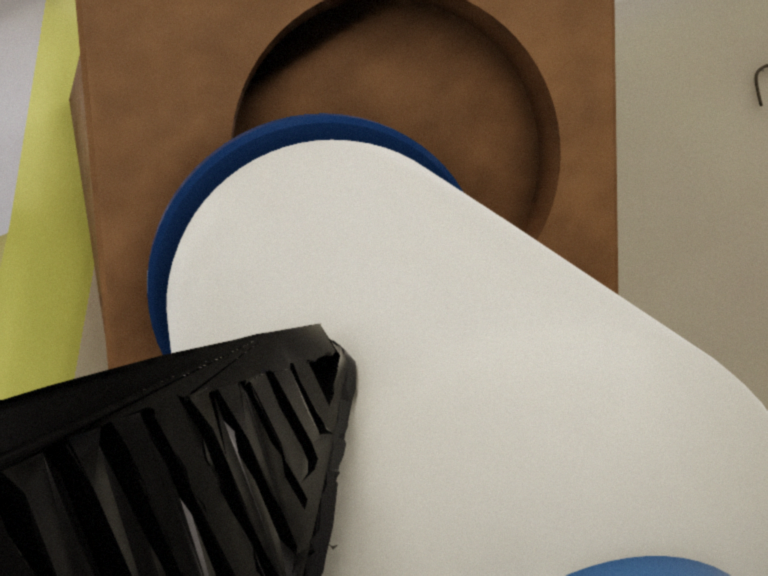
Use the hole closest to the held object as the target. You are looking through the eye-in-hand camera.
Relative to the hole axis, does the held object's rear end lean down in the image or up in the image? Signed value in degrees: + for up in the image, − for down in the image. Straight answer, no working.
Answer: -12

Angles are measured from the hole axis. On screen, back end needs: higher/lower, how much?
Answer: Higher, 12°

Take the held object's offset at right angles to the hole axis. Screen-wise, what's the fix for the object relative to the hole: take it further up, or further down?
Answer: Take it further up on the screen.

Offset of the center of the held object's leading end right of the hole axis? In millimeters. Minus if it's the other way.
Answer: -15.8

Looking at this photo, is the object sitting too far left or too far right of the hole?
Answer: It's sitting too far left.

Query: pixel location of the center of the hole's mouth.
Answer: [399, 156]

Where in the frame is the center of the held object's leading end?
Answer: [319, 281]

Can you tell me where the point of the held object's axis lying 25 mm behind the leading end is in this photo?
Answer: [352, 335]

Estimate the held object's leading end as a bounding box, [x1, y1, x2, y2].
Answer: [147, 114, 477, 431]

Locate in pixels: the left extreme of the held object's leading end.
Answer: [147, 291]

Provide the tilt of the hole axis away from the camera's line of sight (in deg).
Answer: 9

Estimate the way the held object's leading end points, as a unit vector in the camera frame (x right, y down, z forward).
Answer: [-0.26, -0.32, 0.91]

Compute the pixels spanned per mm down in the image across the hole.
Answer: 5.5

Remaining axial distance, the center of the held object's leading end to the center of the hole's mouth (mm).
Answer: Can't tell exactly when looking along the axis: roughly 5 to 23 mm. A look from the side would help.

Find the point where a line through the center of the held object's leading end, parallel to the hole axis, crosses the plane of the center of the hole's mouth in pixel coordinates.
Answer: [315, 274]

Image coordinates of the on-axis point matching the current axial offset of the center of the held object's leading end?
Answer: [410, 155]
